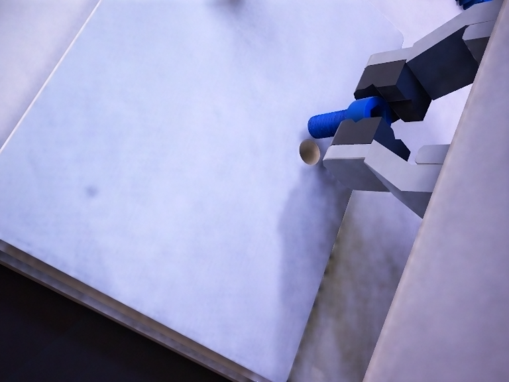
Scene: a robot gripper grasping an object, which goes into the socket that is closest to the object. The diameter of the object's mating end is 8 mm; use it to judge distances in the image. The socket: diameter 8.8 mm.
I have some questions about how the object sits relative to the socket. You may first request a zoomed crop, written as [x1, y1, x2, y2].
[240, 80, 370, 210]
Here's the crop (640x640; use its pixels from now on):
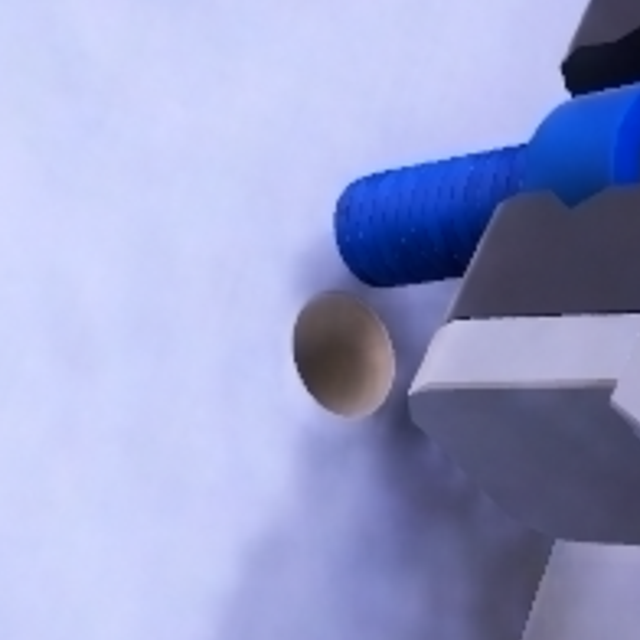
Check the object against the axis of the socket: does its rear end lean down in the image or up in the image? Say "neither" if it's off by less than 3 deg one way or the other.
Down
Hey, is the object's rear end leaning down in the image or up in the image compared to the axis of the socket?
Down
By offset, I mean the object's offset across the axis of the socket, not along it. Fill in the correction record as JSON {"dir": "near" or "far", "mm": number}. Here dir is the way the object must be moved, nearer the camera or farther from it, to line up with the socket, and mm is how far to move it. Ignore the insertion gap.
{"dir": "near", "mm": 2.5}
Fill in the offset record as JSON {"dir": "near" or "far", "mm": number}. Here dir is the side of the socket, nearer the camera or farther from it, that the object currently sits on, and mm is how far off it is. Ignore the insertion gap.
{"dir": "far", "mm": 2.5}
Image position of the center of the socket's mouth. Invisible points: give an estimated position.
(344, 354)
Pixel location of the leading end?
(376, 231)
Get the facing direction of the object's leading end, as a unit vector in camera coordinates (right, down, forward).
[-0.59, 0.03, 0.81]
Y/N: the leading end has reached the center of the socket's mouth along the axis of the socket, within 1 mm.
No
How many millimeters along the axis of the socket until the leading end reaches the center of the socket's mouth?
4.9 mm
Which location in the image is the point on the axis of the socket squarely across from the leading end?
(388, 338)
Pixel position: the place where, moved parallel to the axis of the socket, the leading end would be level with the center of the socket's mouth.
(333, 249)
